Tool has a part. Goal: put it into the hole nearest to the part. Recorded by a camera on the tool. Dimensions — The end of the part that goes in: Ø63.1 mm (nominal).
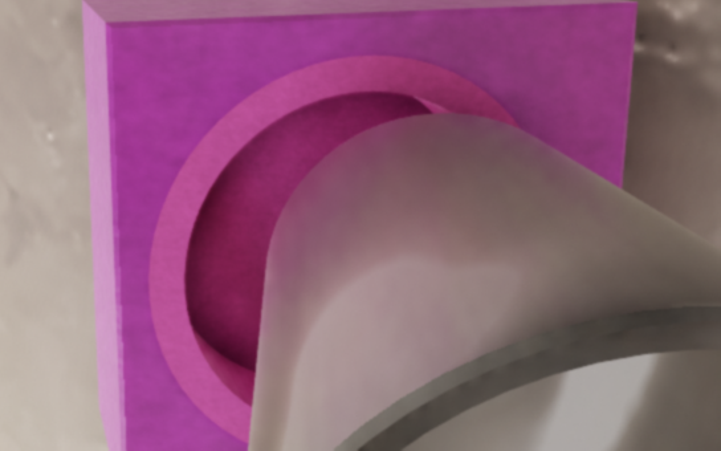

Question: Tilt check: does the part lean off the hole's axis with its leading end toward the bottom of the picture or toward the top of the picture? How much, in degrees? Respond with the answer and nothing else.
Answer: 4 deg up
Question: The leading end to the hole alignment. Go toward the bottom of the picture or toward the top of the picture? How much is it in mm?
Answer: 3 mm down
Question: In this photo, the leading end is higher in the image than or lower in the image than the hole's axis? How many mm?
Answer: 3 mm higher
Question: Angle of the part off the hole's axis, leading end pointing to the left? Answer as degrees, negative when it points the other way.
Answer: -12
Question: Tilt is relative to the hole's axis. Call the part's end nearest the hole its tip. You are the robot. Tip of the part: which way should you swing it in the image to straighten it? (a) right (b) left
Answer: b
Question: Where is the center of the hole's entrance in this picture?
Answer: (360, 267)
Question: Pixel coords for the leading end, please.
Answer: (428, 264)
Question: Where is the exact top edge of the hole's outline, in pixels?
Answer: (366, 91)
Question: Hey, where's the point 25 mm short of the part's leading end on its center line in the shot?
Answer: (461, 330)
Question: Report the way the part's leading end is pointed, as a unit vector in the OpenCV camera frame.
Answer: [0.00, -0.29, 0.96]
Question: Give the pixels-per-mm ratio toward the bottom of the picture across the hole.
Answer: 5.0
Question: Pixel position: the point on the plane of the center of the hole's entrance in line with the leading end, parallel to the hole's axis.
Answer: (409, 248)
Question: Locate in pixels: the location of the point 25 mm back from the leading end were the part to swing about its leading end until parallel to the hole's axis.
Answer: (495, 318)
